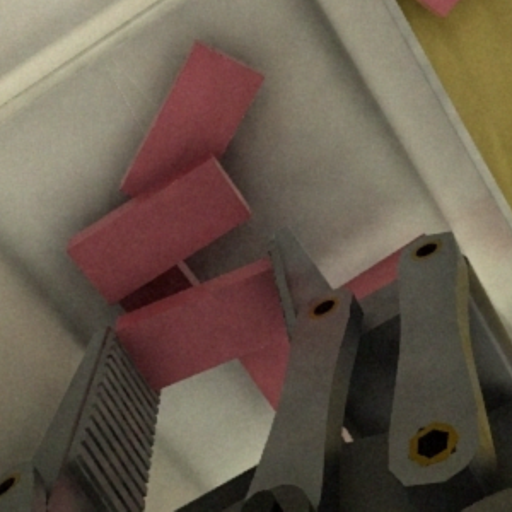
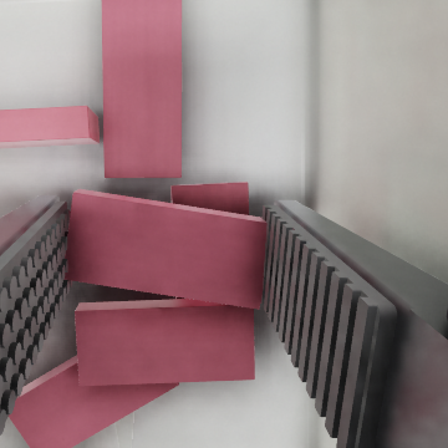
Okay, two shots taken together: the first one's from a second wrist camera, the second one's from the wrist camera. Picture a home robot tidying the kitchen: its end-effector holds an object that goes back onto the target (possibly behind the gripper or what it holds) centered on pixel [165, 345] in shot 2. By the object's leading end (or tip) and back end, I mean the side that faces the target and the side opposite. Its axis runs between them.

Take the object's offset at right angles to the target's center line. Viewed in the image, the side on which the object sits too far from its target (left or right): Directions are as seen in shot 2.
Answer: Right
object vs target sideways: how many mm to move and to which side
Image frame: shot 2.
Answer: 3.2 mm, left
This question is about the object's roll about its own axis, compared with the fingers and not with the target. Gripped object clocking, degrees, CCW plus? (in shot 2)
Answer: -8°
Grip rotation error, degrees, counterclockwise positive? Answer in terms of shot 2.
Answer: -8°
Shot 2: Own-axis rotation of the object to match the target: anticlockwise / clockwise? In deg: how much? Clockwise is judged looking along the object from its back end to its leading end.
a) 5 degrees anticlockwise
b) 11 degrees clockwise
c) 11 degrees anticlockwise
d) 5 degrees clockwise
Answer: c
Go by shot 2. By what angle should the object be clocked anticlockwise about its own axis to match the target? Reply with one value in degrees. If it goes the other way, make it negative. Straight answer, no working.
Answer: 11
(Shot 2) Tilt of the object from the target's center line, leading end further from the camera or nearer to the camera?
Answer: nearer
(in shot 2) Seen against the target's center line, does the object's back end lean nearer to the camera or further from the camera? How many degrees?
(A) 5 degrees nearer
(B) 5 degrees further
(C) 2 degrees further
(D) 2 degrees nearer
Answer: B
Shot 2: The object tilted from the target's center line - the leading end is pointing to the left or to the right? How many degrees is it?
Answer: right, 1 degree
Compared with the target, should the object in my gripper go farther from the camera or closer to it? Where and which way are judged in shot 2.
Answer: It should go farther from the camera.
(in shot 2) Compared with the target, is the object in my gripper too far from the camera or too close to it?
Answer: It's too close to the camera.
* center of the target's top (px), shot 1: x=159, y=233
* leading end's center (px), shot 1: x=211, y=316
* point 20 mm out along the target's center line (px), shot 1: x=159, y=272
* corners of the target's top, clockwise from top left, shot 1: x=64, y=251, x=211, y=157, x=253, y=216, x=110, y=307
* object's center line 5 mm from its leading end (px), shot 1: x=211, y=326
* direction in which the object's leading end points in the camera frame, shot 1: [-0.09, -0.19, 0.98]
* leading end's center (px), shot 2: x=167, y=244
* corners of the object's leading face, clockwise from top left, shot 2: x=78, y=188, x=269, y=218, x=252, y=298, x=68, y=270
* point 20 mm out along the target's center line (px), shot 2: x=167, y=382
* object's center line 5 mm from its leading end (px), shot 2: x=168, y=249
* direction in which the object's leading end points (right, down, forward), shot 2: [0.01, -0.19, 0.98]
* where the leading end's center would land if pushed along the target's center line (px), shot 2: x=167, y=242
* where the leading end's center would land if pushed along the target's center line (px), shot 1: x=210, y=308
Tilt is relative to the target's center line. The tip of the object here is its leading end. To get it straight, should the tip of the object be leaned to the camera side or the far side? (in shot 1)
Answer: Lean it 4° to the camera side.
